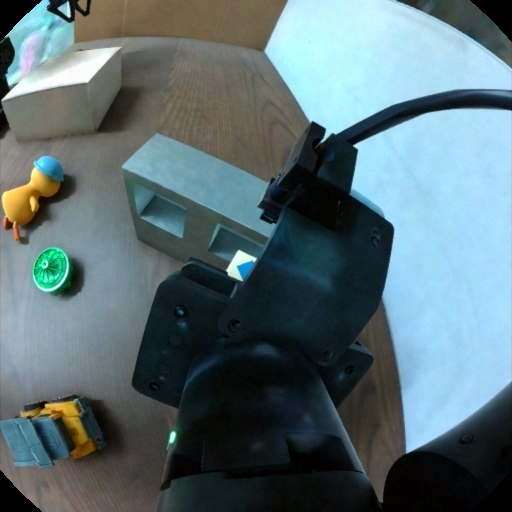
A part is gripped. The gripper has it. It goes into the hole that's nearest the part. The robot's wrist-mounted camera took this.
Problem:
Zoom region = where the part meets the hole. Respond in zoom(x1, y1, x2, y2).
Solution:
zoom(160, 180, 370, 390)
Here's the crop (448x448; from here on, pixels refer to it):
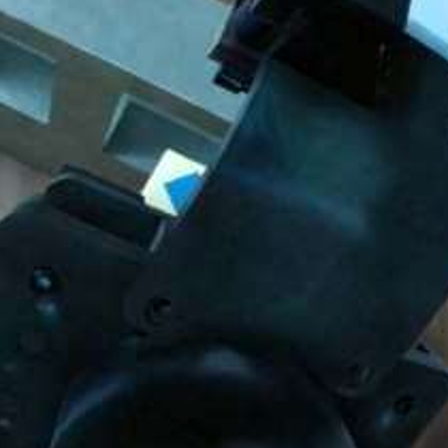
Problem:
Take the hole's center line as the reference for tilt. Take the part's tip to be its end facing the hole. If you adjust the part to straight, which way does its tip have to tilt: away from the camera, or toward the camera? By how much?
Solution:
Away from the camera, 2 degrees
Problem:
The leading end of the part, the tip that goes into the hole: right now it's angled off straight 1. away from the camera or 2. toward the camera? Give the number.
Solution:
2
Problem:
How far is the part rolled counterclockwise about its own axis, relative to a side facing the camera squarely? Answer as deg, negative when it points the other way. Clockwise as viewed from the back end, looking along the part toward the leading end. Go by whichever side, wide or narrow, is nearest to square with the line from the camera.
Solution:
-11
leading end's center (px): (211, 201)
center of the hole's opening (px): (168, 152)
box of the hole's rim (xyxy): [101, 90, 252, 200]
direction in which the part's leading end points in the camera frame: [0.32, -0.83, 0.46]
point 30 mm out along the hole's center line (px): (140, 218)
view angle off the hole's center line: 61°
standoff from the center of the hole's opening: 13.5 mm
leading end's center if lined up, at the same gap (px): (156, 181)
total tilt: 2°
